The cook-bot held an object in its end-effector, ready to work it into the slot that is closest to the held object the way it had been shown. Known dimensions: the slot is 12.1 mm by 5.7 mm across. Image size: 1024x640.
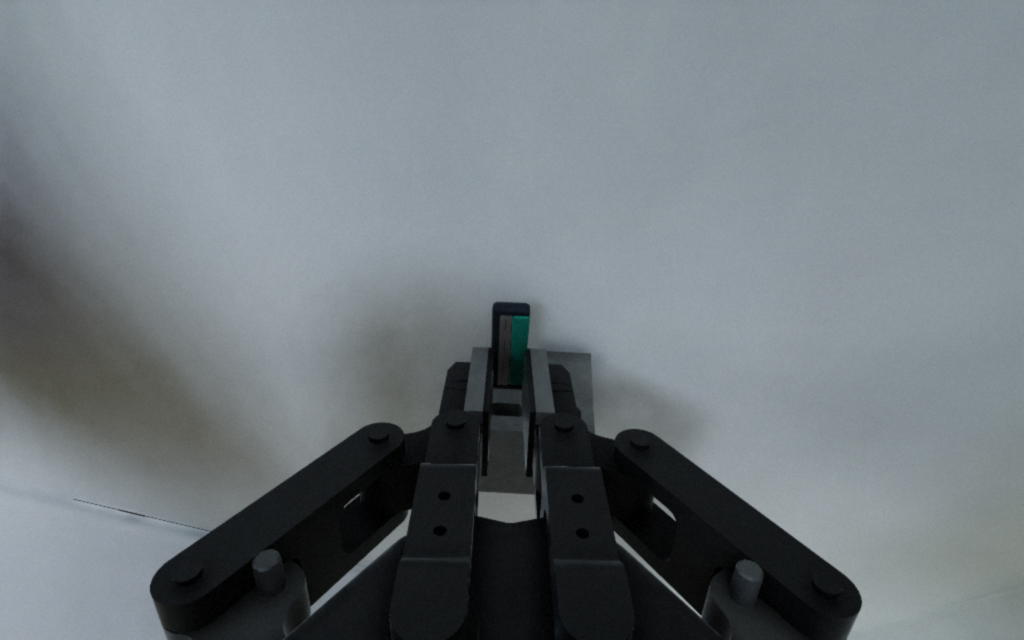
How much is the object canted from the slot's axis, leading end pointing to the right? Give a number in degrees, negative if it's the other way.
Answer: -1

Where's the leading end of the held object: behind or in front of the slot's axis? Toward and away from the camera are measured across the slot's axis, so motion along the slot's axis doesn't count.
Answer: In front

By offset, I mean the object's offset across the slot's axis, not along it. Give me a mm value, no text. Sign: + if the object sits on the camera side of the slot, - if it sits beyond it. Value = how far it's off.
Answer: 4.1

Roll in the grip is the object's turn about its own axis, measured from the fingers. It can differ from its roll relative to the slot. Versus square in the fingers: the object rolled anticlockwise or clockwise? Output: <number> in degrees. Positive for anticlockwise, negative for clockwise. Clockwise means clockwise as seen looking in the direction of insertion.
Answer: -1
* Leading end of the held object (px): (507, 383)
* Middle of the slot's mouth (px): (506, 409)
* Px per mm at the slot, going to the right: 2.7
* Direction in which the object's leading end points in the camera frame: [-0.04, 0.67, 0.74]
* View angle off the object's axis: 36°
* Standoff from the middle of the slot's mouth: 21.4 mm
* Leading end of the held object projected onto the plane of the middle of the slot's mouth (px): (506, 418)
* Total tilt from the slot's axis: 1°
